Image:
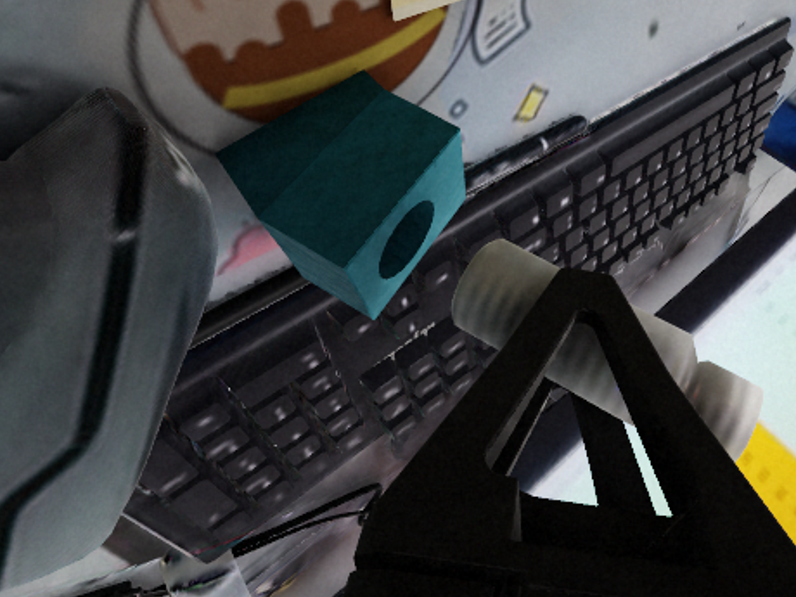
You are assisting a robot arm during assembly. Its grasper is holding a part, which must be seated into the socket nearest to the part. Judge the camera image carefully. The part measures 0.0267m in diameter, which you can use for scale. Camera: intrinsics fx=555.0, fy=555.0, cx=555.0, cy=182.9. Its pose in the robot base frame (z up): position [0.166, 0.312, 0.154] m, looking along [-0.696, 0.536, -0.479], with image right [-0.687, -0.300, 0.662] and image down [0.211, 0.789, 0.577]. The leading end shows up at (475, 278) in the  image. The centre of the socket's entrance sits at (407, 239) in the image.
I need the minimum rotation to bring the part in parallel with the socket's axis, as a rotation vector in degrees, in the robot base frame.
[-4, -2, -2]
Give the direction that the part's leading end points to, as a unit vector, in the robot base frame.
[0.34, 0.07, -0.94]
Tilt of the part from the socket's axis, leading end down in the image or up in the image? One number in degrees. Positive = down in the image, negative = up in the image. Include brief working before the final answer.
Leading end at (475, 278)
50 mm back along its center line: (638, 366)
If it were straight, that would be at (635, 370)
The difference has a component of 4.2 px up in the image
At about 3.93 px/mm, that's 4.2 / 3.93 = 1.1 mm
Its tail end leans asin(1.1 / 50) = 1° that way, so its leading end points down in the image
=> 1
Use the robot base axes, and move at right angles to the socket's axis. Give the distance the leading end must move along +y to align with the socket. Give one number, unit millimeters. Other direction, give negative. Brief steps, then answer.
Move down in the image ≈ -0.3 mm, along [0.66, 0.70, 0.27]
Move farther from the camera ≈ 12.2 mm, along [-0.65, 0.71, -0.27]
y: -0.3 × 0.7 + 12.2 × 0.71 = 8.5 mm
=> 8.5
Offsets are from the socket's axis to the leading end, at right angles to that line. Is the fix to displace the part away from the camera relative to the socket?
Yes
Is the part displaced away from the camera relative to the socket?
No
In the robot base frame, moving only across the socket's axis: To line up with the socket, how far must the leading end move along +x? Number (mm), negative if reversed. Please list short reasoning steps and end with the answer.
Move down in the image ≈ -0.3 mm, along [0.66, 0.70, 0.27]
Move farther from the camera ≈ 12.2 mm, along [-0.65, 0.71, -0.27]
x: -0.3 × 0.66 + 12.2 × -0.65 = -8.1 mm
=> -8.1
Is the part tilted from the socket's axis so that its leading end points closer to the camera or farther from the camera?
farther
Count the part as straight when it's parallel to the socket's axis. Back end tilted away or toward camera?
toward
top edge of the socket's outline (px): (431, 201)
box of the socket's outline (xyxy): [379, 200, 434, 279]
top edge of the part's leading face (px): (497, 238)
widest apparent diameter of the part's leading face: 94 px
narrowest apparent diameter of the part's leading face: 28 px
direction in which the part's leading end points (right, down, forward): [-0.88, -0.41, 0.25]
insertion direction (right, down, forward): [-0.87, -0.45, 0.18]
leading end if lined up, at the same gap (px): (483, 282)
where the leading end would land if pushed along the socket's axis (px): (394, 233)
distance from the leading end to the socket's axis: 12.2 mm
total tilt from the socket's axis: 5°
